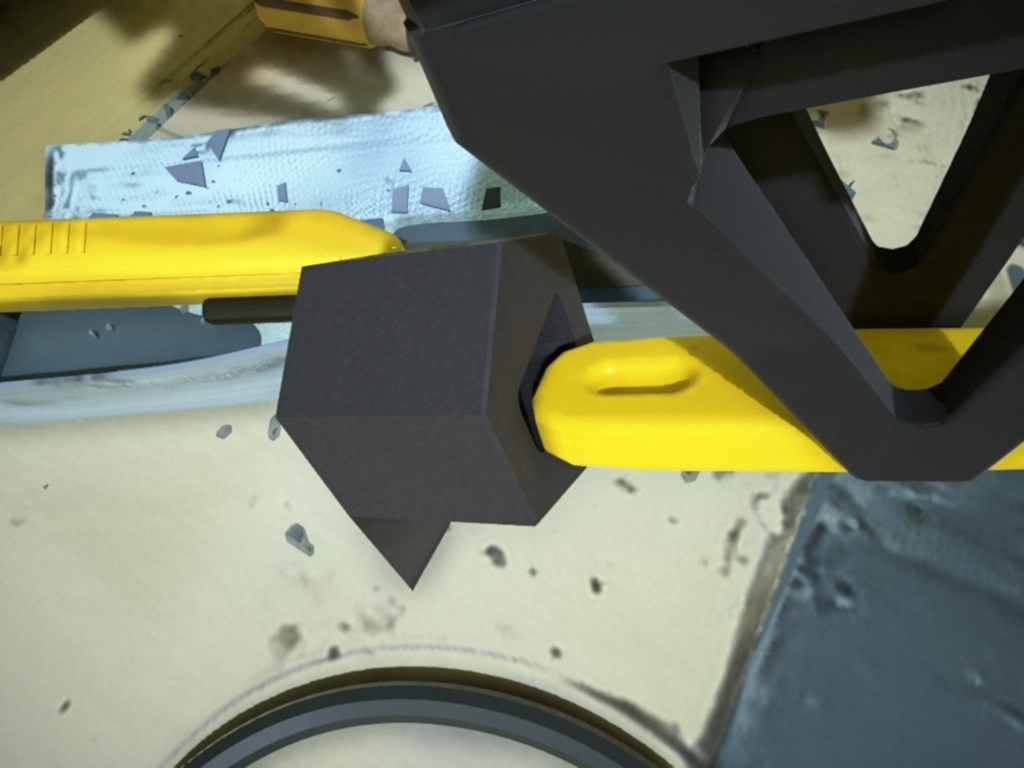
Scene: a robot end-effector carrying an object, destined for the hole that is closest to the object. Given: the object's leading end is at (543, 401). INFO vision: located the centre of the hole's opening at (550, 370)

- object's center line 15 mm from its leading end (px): (630, 400)
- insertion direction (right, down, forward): [-0.91, 0.03, 0.41]
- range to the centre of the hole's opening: 12.7 cm
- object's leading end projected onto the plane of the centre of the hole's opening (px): (541, 401)
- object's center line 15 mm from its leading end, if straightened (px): (630, 399)
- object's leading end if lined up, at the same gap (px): (552, 370)

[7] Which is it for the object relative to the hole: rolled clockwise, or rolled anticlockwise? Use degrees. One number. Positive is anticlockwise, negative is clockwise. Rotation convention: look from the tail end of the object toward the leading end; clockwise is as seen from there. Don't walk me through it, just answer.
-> -5

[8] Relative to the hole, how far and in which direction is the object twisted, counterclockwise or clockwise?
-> It's twisted 5° clockwise.

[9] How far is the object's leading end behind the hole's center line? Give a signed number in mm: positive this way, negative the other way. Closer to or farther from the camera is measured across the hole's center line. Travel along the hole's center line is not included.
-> -4.6

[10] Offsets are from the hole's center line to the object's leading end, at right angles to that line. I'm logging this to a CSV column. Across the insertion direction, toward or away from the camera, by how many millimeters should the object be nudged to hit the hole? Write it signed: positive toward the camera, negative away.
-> -4.6
